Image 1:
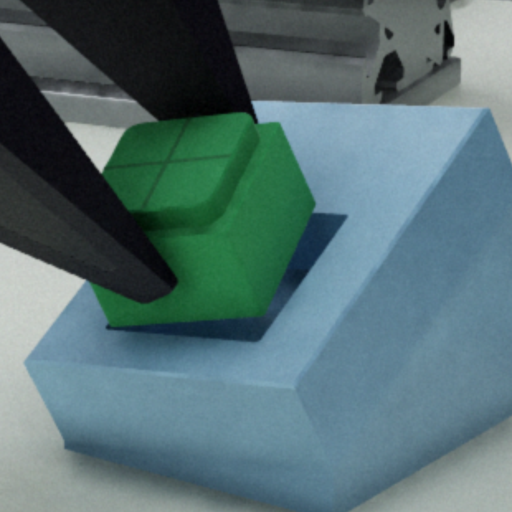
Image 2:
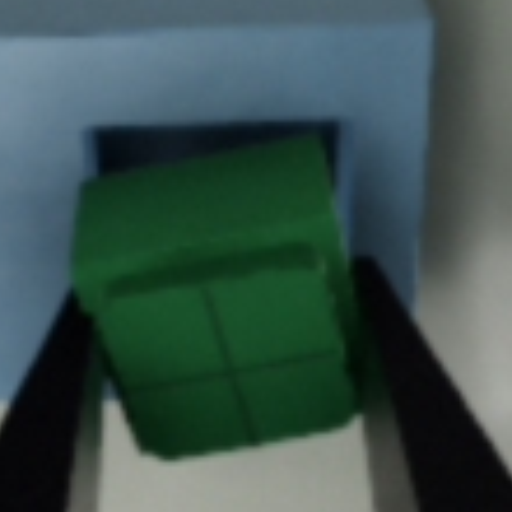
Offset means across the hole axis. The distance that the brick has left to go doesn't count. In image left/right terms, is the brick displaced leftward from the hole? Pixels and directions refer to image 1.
Yes
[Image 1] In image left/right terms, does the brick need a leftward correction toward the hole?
No
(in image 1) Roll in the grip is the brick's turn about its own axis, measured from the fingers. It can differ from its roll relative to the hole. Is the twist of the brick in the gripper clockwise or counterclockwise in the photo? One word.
counterclockwise
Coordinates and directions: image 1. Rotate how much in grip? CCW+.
-13°
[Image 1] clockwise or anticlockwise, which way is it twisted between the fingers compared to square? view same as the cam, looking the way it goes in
anticlockwise
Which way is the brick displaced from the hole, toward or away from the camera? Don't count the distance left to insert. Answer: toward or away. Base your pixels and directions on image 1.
away
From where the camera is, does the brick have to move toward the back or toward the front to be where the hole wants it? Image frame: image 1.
front
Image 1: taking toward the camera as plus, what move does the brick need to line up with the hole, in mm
+0.9 mm
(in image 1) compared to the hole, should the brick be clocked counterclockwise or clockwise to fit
clockwise
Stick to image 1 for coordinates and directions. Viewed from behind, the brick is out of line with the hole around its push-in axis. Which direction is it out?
Counterclockwise
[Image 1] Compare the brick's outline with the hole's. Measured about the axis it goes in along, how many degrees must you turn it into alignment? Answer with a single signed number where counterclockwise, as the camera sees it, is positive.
-11 degrees
